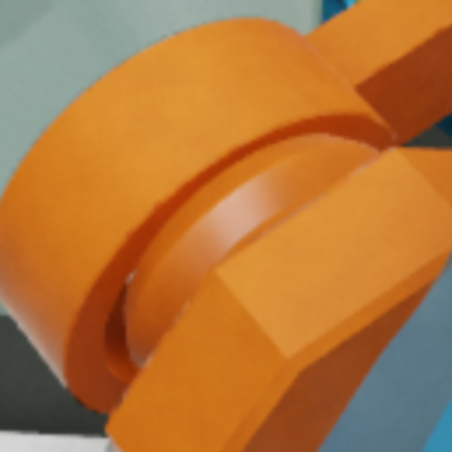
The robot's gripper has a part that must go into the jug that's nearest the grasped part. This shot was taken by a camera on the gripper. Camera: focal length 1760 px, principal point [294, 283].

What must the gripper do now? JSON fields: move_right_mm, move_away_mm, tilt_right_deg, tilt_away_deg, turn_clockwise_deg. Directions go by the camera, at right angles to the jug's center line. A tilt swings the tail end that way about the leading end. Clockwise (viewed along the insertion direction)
{"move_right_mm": -2.1, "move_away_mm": 4.7, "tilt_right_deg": 0, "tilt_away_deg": 0, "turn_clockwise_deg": 0}
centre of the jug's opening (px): [240, 271]
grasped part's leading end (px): [246, 244]
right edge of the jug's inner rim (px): [364, 165]
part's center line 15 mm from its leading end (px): [341, 356]
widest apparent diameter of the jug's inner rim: 327 px
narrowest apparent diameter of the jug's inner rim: 147 px
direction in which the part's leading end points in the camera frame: [-0.59, -0.69, 0.43]
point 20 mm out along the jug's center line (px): [366, 419]
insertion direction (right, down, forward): [-0.59, -0.68, 0.43]
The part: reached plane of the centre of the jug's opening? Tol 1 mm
yes
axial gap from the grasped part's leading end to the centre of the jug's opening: 0.6 mm
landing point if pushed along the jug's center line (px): [242, 240]
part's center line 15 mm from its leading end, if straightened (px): [342, 356]
